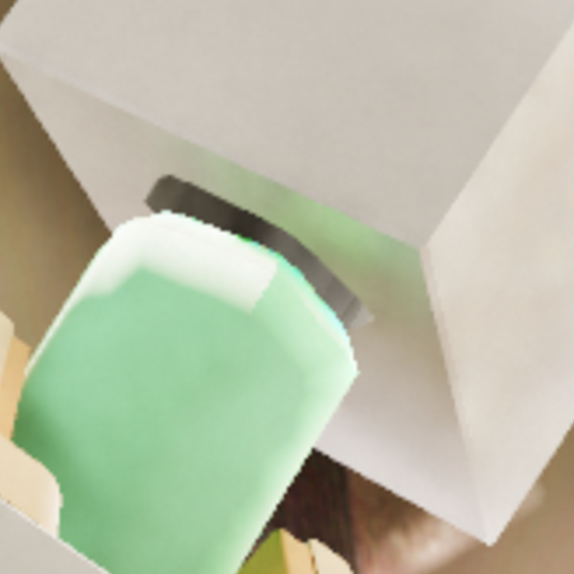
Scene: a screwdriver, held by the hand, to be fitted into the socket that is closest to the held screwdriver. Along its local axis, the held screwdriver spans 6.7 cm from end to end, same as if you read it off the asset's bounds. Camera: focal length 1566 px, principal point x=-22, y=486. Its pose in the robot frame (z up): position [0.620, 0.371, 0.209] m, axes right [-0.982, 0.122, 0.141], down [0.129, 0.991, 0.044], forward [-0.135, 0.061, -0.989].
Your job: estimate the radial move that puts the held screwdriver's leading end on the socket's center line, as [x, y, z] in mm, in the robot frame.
[-1.9, 1.7, -14.1]
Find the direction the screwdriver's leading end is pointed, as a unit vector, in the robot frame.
[-0.66, -0.73, -0.19]
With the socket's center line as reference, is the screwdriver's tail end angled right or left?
Right
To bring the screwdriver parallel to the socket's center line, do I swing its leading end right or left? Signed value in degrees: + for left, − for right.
-2
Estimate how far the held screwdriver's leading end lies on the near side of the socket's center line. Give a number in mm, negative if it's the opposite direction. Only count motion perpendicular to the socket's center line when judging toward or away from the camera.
14
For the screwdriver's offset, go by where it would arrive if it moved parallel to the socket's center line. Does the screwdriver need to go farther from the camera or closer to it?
Farther from the camera, by 14 mm.
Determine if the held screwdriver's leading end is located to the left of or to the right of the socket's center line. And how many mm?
0 mm
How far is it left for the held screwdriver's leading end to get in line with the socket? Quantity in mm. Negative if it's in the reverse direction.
0
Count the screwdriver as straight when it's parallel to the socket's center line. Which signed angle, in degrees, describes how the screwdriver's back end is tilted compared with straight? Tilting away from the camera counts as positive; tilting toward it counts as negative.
-11°
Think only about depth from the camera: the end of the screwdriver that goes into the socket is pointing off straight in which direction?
Away from the camera
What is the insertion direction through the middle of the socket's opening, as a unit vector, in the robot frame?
[-0.66, -0.75, 0.00]
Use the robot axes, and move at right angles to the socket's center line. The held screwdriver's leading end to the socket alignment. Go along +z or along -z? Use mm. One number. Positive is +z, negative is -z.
-14
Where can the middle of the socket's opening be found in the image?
x=254, y=257
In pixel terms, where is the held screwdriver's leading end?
x=241, y=283
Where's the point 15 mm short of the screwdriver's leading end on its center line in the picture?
x=150, y=429
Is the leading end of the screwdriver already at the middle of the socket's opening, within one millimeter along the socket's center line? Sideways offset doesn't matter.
No
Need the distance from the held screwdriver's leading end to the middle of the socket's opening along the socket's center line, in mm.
6
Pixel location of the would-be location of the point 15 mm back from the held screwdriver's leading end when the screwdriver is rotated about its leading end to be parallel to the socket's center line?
x=141, y=432
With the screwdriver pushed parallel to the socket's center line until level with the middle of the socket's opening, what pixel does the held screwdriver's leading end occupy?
x=282, y=222
